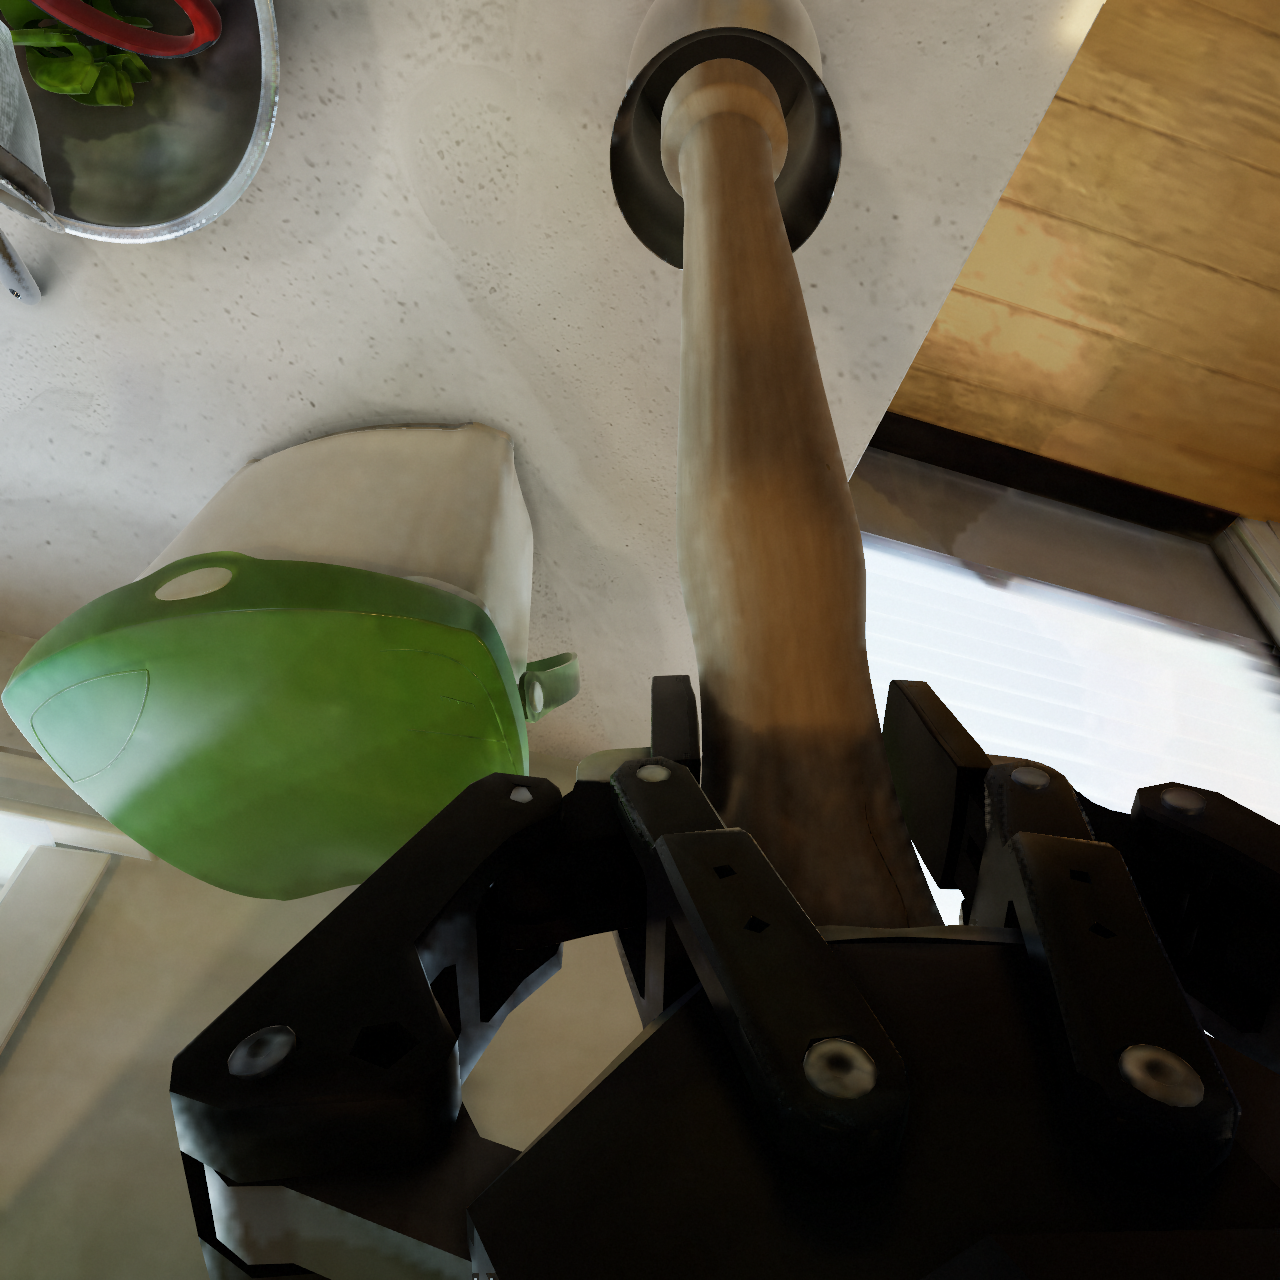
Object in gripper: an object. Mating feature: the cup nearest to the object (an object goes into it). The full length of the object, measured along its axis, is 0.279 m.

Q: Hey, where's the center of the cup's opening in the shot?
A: (725, 162)
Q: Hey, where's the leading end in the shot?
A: (720, 122)
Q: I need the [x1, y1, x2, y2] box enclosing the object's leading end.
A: [661, 56, 780, 180]
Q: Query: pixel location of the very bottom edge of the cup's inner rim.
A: (718, 276)
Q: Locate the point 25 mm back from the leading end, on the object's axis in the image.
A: (724, 161)
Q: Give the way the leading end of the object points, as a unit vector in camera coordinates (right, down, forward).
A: [0.00, -0.82, 0.57]
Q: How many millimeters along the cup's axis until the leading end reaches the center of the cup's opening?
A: 10.2 mm
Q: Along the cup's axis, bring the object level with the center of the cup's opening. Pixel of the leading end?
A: (720, 113)
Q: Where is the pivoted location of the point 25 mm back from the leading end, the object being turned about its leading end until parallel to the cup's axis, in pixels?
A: (720, 143)
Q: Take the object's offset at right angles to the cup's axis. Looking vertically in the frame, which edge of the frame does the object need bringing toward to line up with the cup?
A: The bottom edge
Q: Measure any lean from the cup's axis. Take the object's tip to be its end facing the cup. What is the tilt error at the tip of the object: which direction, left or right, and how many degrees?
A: Left, 4°
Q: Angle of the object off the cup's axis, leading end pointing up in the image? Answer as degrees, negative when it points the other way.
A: 12
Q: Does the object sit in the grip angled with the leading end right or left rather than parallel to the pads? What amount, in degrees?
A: 0°
